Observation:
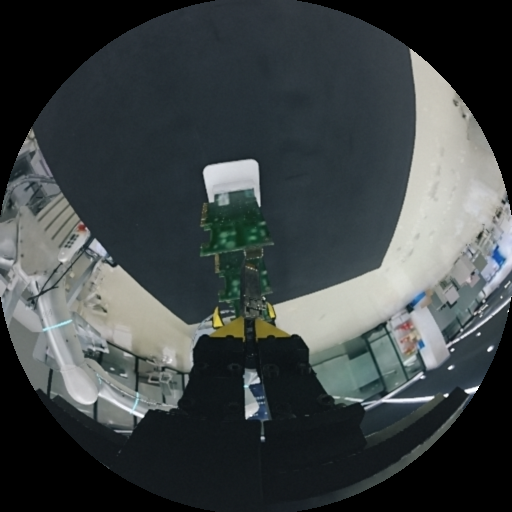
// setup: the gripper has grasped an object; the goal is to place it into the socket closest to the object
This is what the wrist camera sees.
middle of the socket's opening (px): [254, 253]
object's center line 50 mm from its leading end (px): [251, 313]
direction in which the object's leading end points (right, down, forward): [-0.04, -0.64, 0.77]
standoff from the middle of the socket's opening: 5 mm
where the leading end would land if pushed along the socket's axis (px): [249, 259]
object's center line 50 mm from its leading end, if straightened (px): [260, 315]
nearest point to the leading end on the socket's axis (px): [254, 257]
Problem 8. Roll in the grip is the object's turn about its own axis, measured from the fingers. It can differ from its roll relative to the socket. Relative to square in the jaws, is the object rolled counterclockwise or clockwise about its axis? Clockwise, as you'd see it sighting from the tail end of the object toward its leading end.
clockwise
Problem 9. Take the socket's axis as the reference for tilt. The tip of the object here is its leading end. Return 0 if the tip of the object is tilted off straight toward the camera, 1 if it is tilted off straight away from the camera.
1
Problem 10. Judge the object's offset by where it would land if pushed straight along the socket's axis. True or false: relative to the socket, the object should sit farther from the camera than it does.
False
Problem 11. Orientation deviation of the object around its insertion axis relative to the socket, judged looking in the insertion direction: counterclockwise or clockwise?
clockwise
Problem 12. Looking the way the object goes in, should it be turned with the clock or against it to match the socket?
Against it
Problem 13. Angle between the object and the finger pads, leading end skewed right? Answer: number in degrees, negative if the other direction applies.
-1
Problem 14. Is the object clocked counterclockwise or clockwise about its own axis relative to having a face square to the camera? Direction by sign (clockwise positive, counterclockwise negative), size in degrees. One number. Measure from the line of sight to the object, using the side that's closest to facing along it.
26
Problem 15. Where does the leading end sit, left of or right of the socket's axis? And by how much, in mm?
left, 5 mm
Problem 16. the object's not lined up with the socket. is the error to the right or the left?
to the left
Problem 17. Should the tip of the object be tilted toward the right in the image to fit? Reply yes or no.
no
